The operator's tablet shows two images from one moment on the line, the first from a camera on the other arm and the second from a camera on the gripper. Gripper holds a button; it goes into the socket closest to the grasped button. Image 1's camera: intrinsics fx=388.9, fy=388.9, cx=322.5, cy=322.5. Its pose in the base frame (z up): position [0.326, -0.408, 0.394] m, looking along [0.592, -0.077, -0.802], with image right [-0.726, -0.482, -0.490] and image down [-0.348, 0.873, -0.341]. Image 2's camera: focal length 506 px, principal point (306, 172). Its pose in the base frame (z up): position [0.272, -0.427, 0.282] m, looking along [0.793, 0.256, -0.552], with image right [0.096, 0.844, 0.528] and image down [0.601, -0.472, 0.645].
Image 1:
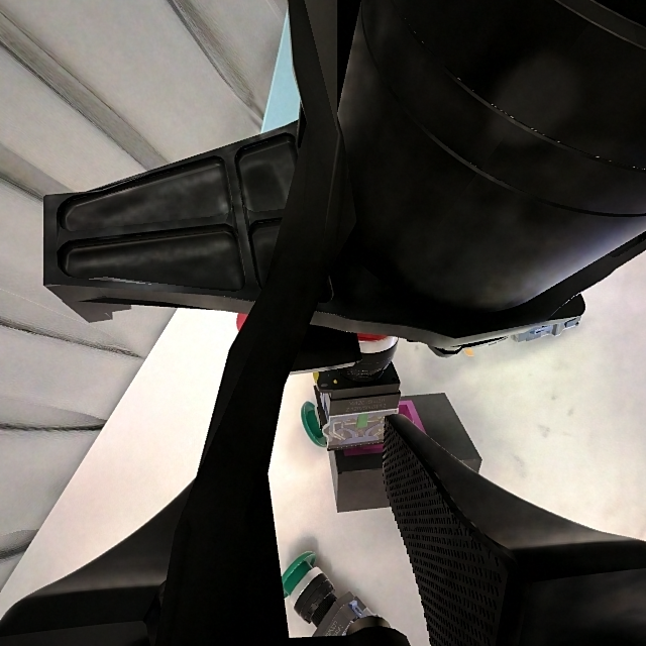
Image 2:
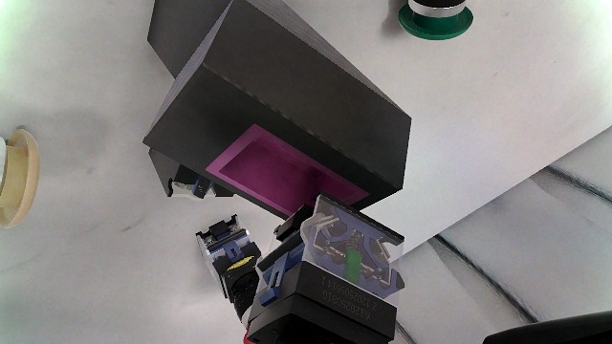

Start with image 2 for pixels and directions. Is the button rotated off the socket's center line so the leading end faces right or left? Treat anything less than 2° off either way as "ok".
ok

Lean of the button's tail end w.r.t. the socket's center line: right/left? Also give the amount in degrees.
0°

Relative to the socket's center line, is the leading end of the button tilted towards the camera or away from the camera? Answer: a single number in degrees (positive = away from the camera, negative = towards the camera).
6

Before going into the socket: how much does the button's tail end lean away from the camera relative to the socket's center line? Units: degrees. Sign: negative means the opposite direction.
-6

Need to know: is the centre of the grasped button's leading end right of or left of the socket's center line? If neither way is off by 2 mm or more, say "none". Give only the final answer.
Right

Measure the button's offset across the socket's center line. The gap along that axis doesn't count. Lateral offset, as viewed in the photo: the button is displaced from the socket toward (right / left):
Right

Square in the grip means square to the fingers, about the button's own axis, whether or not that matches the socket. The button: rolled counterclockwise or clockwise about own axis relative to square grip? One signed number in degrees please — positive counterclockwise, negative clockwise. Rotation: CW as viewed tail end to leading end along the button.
-5

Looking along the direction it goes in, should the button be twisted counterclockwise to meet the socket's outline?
No.
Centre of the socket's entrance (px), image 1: (380, 425)
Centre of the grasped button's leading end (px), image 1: (352, 423)
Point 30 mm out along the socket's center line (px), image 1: (384, 384)
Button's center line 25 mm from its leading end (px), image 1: (357, 388)
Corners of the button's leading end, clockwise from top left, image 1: (316, 405), (375, 399), (392, 443), (326, 451)
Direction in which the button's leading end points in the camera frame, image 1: [-0.04, 0.81, 0.59]
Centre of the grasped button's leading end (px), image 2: (337, 232)
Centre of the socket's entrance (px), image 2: (285, 181)
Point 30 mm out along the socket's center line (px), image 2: (262, 259)
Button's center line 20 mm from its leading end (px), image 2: (326, 286)
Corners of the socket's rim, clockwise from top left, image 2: (217, 171), (260, 134), (355, 192), (305, 220)
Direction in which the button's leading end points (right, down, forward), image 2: [0.20, -0.73, 0.65]
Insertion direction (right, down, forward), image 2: [0.22, -0.79, 0.57]
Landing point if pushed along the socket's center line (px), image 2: (345, 195)
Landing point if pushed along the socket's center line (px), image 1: (351, 443)

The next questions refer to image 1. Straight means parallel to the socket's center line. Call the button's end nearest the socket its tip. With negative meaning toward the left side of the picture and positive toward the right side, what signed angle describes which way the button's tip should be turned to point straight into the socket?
+4°

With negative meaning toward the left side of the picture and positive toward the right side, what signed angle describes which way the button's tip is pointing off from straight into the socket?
-4°

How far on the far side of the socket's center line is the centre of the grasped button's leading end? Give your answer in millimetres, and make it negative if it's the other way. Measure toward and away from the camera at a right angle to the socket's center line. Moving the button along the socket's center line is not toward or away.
-14.9
